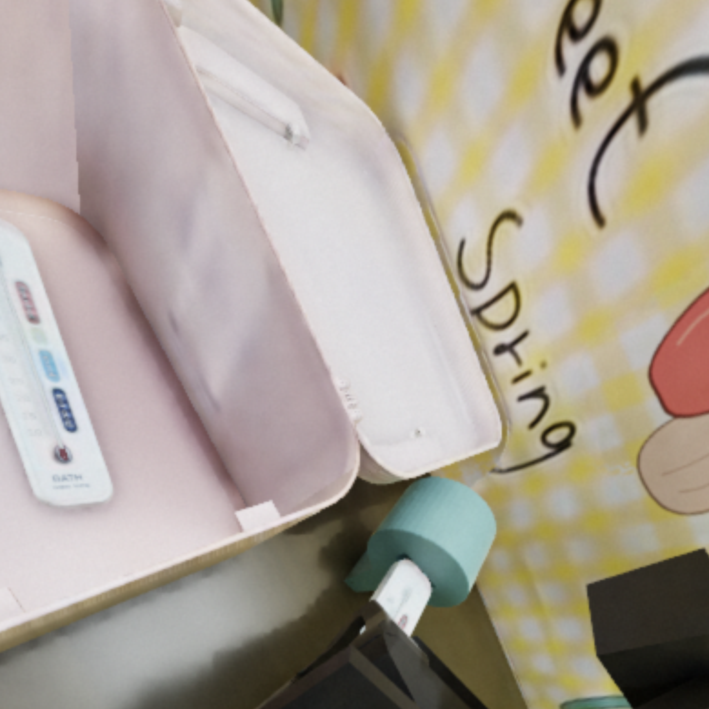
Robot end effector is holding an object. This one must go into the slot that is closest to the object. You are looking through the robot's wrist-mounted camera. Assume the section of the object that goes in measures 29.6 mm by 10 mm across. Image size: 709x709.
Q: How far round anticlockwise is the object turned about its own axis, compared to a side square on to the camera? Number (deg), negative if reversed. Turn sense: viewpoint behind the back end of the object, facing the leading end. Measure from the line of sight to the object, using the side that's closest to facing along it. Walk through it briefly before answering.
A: Across its leading end, its midline runs from (404, 559) to (426, 583)
Square to the camera, that would run from (400, 563) to (431, 580)
So it's rolled about 28° clockwise
Answer: -28
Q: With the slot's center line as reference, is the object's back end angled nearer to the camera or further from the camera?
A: Nearer
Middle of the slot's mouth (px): (415, 572)
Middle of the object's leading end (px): (415, 571)
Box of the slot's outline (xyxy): [393, 553, 436, 589]
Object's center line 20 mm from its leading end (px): (402, 595)
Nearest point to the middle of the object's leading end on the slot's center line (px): (414, 573)
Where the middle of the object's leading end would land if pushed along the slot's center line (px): (416, 570)
